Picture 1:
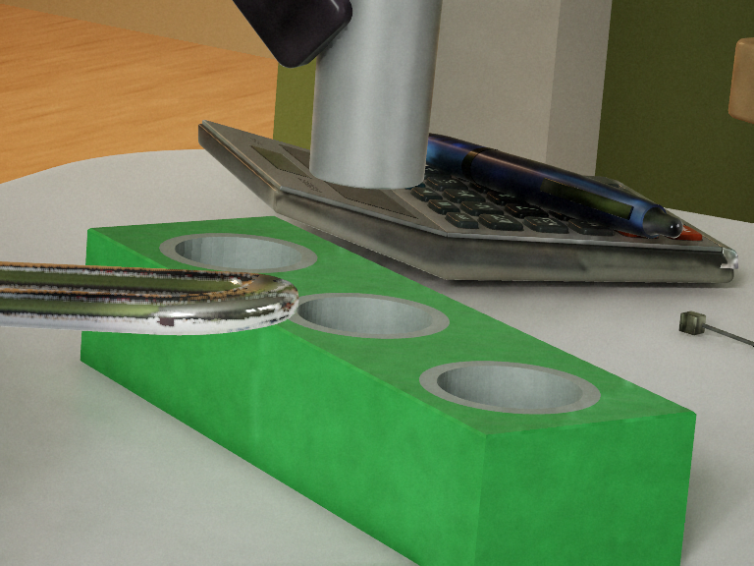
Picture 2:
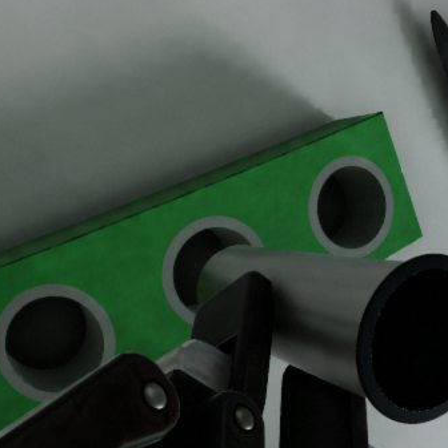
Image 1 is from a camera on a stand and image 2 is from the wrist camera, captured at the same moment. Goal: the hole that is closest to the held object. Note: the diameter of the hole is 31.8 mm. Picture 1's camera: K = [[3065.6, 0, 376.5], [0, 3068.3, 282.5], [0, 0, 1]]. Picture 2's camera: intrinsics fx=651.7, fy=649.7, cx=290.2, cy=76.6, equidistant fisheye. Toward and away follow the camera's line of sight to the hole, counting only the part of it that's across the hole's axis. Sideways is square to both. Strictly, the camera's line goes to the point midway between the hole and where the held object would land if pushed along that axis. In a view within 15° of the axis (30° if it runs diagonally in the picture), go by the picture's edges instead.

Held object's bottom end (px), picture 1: (366, 176)
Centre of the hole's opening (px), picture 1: (364, 315)
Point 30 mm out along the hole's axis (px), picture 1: (375, 189)
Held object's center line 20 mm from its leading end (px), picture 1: (373, 91)
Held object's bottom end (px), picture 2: (238, 289)
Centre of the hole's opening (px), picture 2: (217, 273)
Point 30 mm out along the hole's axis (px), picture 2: (257, 284)
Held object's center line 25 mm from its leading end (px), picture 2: (280, 302)
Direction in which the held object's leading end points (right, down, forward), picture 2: [-0.50, 0.16, 0.85]
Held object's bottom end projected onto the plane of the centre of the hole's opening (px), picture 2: (198, 276)
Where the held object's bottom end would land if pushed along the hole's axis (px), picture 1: (355, 307)
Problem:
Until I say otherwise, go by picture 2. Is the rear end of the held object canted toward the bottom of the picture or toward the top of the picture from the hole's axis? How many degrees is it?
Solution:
0°
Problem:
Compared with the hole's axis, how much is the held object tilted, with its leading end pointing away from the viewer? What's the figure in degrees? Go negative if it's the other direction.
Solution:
0
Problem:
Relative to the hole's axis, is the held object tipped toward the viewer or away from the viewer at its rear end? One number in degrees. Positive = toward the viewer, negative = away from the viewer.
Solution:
0
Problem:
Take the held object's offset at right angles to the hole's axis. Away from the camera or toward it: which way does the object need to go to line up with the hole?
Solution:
away
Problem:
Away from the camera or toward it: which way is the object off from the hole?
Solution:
toward
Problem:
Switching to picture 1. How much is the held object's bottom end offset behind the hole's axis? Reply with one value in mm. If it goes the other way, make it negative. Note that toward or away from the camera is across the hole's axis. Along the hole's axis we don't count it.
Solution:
6
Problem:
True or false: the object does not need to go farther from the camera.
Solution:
True
